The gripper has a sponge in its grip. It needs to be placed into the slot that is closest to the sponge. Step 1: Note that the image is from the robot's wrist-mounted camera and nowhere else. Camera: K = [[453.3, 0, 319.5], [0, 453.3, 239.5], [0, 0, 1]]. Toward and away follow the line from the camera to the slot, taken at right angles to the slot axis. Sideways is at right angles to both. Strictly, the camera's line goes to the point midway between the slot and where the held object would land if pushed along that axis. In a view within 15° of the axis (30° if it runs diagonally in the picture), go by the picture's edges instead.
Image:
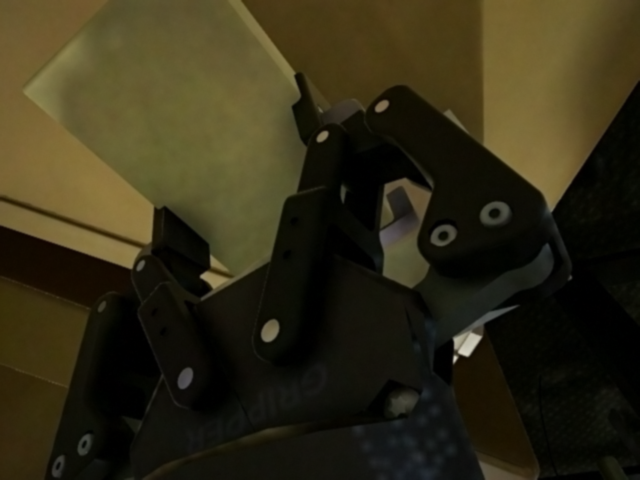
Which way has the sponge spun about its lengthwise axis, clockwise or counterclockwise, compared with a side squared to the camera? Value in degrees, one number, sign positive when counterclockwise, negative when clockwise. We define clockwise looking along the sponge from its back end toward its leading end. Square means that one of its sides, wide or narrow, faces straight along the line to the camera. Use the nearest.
-21
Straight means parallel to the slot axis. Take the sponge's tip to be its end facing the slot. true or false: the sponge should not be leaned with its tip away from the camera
false
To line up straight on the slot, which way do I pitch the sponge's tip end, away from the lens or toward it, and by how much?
Away from the lens, 5°
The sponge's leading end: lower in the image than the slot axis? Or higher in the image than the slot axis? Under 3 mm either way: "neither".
Lower
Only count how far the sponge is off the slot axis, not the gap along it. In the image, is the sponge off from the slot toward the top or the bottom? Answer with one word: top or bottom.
bottom
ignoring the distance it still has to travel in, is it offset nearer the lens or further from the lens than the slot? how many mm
further from the lens, 1.7 mm
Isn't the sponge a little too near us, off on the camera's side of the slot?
No
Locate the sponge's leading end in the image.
(324, 247)
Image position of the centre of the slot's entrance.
(339, 248)
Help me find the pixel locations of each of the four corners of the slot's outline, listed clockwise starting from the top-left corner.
(274, 268), (402, 184), (421, 224), (277, 313)
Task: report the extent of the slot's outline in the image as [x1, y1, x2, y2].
[274, 184, 421, 313]
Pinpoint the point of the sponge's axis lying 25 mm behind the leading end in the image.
(287, 208)
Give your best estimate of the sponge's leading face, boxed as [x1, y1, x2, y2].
[263, 191, 396, 302]
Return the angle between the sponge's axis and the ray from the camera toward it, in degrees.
58 deg
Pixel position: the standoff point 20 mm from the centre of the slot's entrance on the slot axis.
(311, 222)
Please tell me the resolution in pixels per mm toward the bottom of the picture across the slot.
2.3
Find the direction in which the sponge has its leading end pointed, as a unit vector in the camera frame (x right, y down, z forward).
[0.59, 0.63, 0.51]
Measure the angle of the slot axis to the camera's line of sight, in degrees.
52 deg
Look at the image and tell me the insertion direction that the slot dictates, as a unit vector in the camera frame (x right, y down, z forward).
[0.59, 0.56, 0.58]
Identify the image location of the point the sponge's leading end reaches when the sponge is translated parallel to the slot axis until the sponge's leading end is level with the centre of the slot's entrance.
(331, 254)
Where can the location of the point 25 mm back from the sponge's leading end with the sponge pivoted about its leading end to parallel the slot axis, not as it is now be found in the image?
(287, 212)
